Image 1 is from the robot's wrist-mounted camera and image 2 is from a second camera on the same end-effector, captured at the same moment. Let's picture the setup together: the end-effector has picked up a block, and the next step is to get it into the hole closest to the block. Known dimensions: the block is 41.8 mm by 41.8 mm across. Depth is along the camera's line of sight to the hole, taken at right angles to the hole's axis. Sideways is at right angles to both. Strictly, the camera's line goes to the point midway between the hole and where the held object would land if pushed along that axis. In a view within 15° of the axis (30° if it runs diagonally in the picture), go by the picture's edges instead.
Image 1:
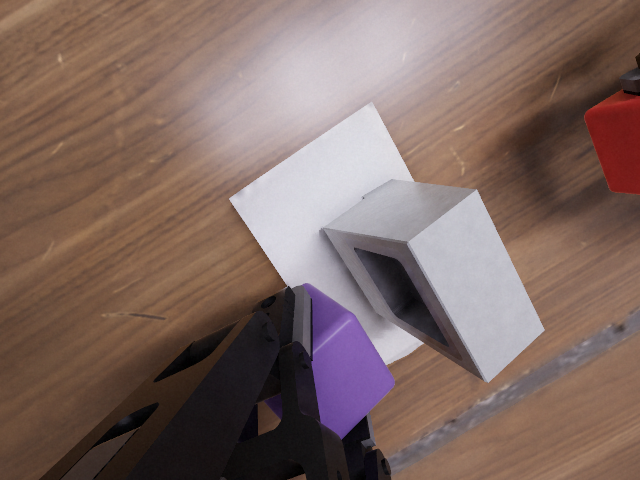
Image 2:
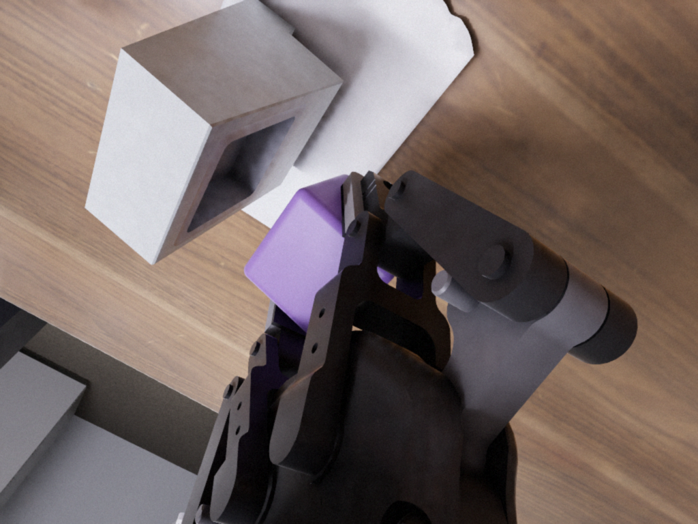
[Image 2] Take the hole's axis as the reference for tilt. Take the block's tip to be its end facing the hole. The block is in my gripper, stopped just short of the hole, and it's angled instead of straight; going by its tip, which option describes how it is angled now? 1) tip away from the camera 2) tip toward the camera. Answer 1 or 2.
1
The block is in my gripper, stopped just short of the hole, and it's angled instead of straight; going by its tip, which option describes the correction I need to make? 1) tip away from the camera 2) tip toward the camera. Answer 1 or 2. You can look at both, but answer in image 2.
2
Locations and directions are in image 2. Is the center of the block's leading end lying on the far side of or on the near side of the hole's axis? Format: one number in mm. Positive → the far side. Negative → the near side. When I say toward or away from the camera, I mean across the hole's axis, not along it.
0.6
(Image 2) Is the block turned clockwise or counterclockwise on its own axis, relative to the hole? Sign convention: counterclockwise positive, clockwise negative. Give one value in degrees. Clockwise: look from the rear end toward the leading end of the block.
-10
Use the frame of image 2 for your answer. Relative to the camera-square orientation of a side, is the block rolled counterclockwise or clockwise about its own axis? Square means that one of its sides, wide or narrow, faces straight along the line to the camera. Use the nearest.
counterclockwise
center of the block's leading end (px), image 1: x=350, y=327
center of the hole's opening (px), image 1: x=396, y=292
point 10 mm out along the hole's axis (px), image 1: x=379, y=306
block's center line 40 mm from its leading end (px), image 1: x=275, y=395
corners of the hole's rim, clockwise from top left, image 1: x=352, y=246, x=399, y=259, x=451, y=349, x=394, y=315
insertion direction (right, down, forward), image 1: [0.80, -0.57, 0.20]
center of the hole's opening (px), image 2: x=242, y=173
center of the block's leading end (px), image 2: x=294, y=218
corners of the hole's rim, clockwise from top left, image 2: x=227, y=143, x=297, y=115, x=252, y=194, x=184, y=235
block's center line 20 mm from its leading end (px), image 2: x=333, y=254
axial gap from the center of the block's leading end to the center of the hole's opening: 25.8 mm
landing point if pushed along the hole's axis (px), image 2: x=242, y=173
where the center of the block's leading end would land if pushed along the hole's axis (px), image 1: x=395, y=291
